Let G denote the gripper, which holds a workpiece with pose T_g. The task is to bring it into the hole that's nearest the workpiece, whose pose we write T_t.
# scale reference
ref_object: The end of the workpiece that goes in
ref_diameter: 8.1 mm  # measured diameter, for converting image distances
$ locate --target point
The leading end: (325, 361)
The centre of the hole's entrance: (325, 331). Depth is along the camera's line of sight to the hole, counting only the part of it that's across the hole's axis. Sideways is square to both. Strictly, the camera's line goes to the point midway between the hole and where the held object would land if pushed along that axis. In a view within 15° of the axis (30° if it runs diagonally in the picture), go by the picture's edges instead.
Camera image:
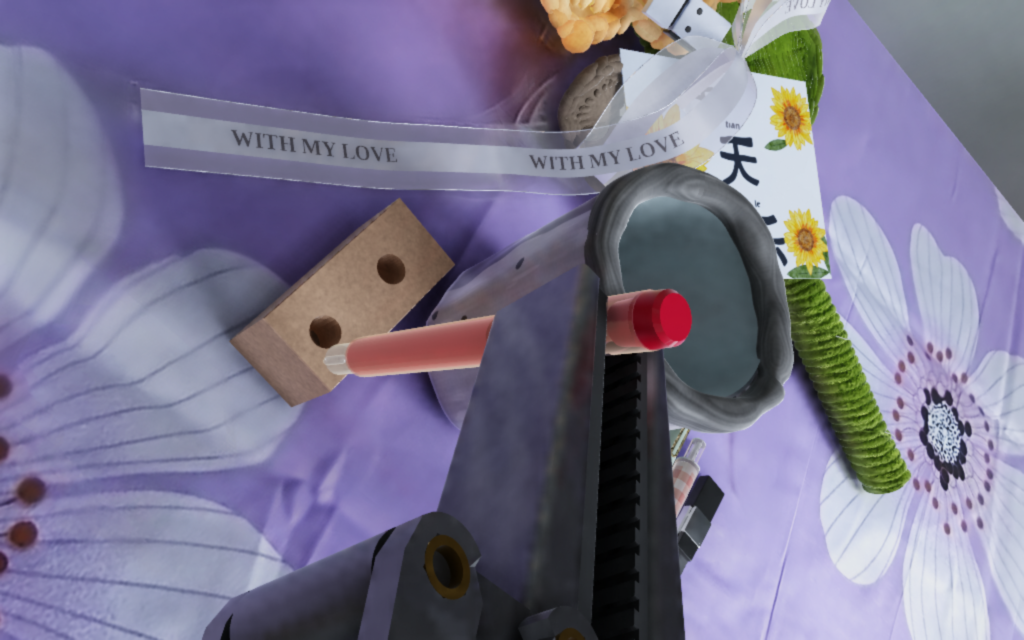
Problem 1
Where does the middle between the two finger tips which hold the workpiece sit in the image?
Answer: (577, 342)
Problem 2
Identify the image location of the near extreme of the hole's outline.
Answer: (311, 338)
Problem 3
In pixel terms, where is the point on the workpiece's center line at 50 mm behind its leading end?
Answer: (426, 348)
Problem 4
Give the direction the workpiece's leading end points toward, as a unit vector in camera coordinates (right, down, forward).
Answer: [-0.63, 0.10, 0.77]
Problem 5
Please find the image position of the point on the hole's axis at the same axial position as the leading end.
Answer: (329, 329)
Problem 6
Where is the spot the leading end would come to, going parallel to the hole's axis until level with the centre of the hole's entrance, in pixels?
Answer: (322, 362)
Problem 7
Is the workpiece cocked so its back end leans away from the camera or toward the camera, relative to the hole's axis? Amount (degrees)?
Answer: 0 deg
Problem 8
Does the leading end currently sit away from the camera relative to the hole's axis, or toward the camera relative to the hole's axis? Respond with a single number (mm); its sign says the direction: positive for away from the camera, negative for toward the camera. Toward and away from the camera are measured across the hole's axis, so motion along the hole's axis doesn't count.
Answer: -5.3
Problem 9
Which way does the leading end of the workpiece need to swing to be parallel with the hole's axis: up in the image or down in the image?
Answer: Down
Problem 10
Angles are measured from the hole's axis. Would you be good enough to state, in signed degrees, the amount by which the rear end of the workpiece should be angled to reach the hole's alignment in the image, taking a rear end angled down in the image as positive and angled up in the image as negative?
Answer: -8°
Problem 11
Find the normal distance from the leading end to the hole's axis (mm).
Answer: 8.9 mm
